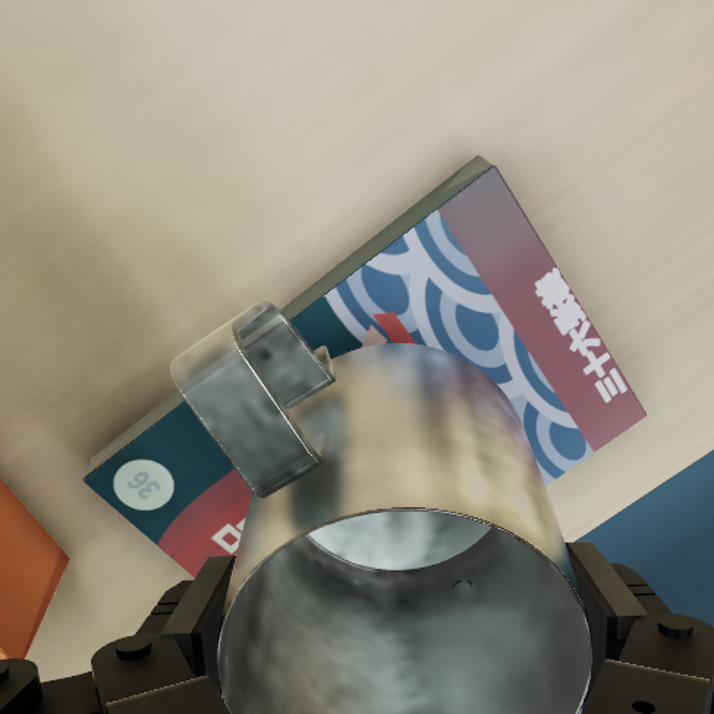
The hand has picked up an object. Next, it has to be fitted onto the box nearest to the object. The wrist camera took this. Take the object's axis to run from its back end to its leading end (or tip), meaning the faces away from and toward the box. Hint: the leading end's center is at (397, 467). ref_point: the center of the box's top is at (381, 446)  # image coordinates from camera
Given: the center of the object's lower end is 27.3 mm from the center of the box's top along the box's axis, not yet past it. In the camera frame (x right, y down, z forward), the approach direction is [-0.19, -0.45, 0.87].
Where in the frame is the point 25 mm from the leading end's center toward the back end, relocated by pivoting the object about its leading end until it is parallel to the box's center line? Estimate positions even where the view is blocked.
(417, 515)
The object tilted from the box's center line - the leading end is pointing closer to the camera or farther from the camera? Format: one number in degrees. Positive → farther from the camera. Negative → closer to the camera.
6
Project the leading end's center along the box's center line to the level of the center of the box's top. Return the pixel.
(380, 426)
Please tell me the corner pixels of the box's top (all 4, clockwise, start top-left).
(79, 480), (501, 155), (648, 416), (291, 665)
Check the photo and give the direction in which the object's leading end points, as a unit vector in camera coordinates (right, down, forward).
[-0.02, -0.42, 0.91]
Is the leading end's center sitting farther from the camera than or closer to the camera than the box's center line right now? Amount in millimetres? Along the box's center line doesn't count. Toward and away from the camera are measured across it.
6.5 mm closer
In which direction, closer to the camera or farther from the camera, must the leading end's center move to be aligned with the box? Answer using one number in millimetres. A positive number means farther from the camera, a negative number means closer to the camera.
6.5
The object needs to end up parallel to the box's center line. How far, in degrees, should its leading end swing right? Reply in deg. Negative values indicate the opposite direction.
-9
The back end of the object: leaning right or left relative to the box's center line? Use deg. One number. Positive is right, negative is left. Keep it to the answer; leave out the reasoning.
-9
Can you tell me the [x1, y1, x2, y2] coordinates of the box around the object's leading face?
[268, 341, 525, 575]
